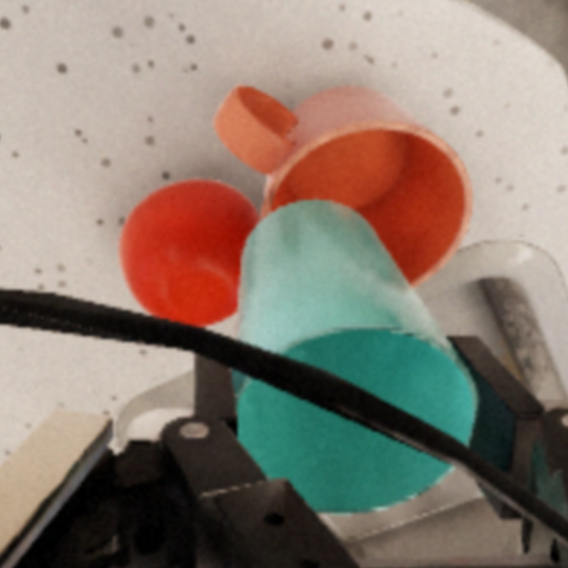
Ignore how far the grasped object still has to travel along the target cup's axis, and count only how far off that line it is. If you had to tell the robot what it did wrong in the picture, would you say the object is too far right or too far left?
I'd say it's too far left.
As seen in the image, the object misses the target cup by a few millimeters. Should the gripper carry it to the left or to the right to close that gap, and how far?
To the right, 17.3 mm
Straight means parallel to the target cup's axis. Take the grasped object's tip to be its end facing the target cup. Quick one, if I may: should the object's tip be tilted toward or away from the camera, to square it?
Toward
